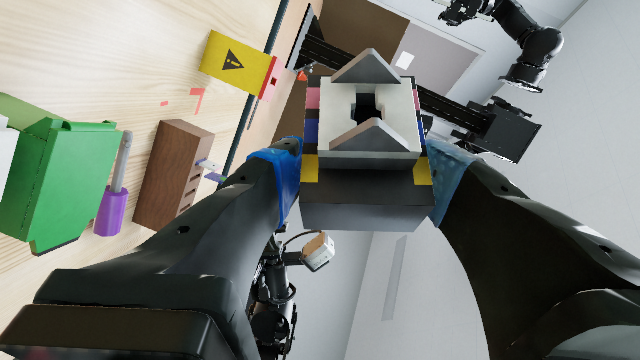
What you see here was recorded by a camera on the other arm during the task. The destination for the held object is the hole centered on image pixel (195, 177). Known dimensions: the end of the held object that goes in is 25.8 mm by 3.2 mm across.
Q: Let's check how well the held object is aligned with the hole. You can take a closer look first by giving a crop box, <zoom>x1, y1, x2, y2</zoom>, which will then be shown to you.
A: <zoom>140, 110, 240, 210</zoom>
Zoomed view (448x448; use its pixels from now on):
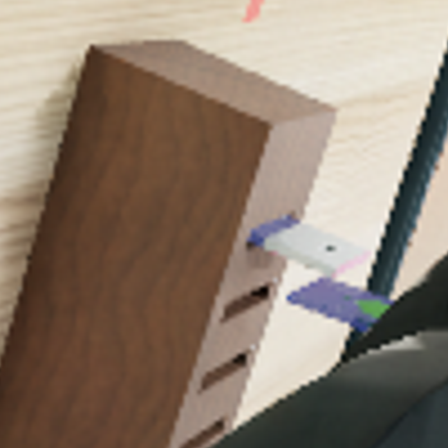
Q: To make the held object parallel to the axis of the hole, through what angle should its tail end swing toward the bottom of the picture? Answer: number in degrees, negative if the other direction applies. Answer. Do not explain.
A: 3
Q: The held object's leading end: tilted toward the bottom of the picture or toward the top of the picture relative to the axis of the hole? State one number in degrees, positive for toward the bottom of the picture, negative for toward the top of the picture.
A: 3
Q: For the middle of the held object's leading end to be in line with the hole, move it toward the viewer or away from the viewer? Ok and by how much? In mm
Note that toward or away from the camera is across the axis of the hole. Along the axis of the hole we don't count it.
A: Hard to tell from this view: somewhere between 8.0 mm toward and 8.0 mm away. A closer look or another angle would help.
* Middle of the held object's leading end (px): (304, 287)
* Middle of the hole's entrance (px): (247, 302)
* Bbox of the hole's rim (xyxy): [220, 282, 272, 323]
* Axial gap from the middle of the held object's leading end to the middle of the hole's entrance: 14.6 mm
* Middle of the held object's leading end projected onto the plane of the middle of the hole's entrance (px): (259, 268)
